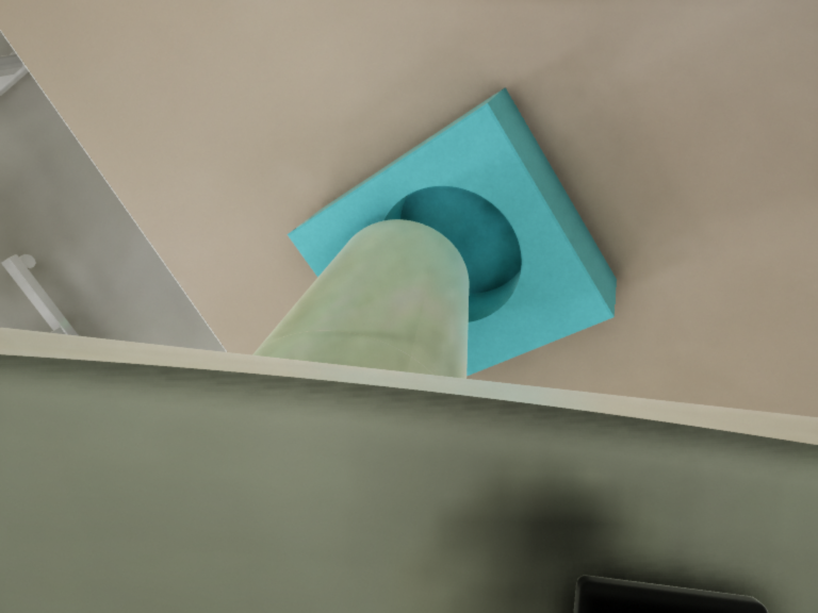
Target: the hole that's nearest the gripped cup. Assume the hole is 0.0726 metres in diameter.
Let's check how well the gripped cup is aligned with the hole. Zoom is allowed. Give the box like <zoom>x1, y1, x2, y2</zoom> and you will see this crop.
<zoom>230, 90, 600, 460</zoom>
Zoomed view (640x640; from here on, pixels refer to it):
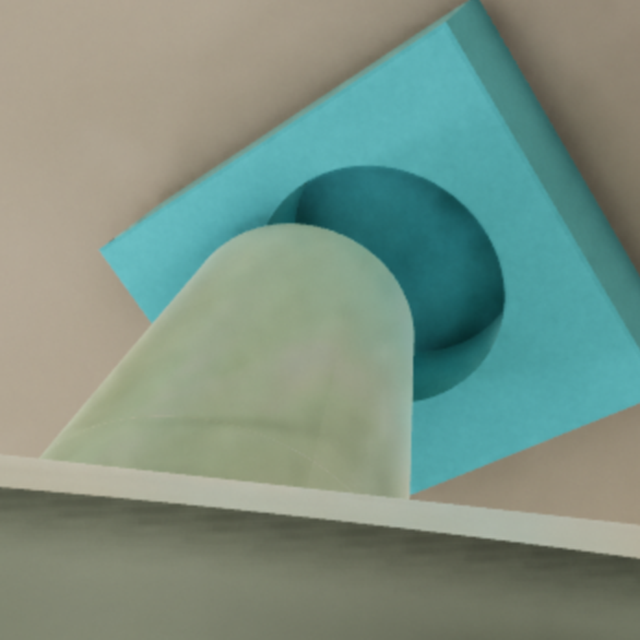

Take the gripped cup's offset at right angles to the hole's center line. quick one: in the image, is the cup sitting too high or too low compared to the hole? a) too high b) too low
b

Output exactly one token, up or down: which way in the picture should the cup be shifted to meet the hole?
up

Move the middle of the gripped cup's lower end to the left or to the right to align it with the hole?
right

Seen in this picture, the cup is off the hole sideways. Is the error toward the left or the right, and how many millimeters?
Toward the left, 19 mm
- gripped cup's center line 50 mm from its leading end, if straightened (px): [234, 414]
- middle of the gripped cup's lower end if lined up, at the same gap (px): [365, 307]
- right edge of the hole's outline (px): [504, 307]
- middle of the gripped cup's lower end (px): [299, 328]
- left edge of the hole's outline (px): [255, 275]
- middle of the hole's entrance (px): [375, 290]

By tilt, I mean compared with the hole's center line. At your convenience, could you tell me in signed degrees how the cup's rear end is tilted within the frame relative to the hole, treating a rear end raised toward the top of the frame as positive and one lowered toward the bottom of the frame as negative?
-2°

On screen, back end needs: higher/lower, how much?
Higher, 2°
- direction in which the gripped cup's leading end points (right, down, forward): [0.17, -0.50, 0.85]
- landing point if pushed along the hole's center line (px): [312, 311]
